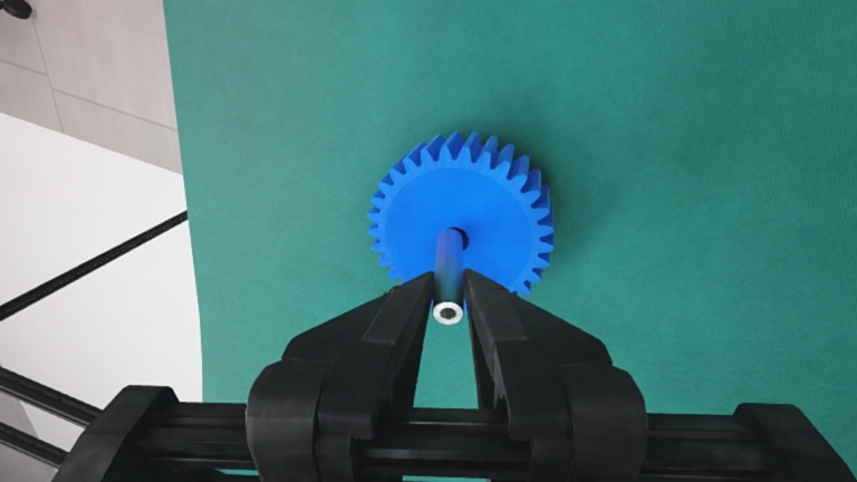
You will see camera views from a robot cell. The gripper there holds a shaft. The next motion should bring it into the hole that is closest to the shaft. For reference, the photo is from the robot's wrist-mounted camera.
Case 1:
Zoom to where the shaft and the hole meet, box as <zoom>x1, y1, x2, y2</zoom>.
<zoom>380, 160, 520, 300</zoom>
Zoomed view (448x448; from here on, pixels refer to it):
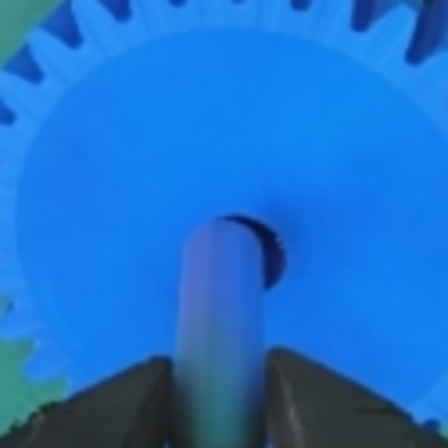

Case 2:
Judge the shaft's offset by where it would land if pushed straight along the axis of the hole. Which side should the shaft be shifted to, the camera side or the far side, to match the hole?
The far side, 5 mm.

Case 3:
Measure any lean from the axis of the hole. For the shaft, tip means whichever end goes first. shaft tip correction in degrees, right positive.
11

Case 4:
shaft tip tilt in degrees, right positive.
-11

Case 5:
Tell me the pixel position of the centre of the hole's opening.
(240, 256)

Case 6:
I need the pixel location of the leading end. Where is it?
(223, 252)

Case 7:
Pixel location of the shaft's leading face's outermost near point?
(236, 220)

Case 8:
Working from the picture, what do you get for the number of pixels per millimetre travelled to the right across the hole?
6.2

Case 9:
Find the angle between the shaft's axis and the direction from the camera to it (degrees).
32

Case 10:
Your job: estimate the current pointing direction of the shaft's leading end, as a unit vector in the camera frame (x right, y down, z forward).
[0.06, -0.53, 0.84]

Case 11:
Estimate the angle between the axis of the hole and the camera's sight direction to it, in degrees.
30

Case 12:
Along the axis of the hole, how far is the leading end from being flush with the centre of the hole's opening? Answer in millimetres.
9 mm

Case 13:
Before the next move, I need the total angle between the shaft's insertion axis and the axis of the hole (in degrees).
11
